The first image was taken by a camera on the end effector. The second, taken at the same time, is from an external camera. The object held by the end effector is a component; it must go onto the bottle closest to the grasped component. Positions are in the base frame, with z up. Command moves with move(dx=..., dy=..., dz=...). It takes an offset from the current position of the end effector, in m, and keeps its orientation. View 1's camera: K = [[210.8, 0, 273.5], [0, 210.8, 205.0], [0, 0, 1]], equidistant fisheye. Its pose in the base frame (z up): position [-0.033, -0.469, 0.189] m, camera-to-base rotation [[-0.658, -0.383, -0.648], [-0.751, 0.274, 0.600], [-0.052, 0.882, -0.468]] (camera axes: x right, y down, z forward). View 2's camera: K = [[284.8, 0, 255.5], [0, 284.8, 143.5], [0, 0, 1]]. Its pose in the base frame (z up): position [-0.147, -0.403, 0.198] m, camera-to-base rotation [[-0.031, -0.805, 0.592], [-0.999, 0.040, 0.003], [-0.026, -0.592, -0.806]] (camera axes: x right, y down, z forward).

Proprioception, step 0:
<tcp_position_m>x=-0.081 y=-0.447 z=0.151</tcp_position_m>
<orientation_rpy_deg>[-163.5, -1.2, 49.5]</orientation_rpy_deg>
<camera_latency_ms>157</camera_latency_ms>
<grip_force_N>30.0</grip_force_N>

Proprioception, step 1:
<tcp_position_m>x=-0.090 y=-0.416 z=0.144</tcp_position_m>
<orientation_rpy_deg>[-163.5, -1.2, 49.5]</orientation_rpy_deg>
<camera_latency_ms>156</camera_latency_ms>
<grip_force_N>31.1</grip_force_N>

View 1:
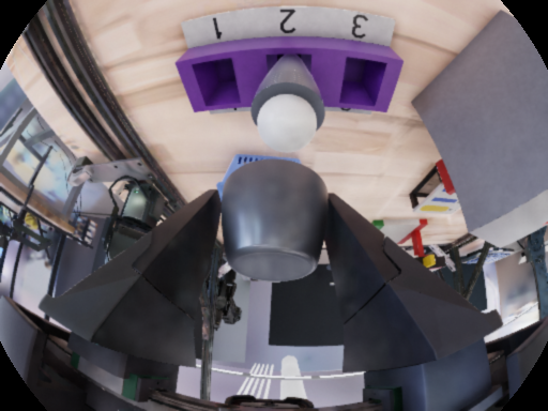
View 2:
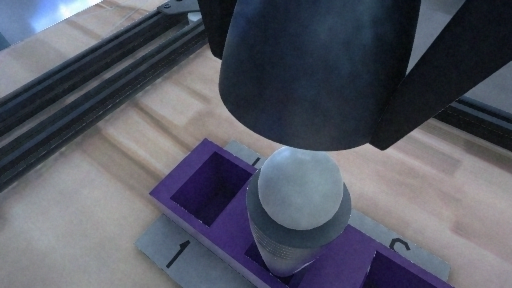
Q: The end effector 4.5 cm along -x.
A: move(dx=-0.045, dy=0.000, dz=0.000)
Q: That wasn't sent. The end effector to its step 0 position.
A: move(dx=0.009, dy=-0.031, dz=0.007)
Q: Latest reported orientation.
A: [-163.5, -1.2, 49.5]
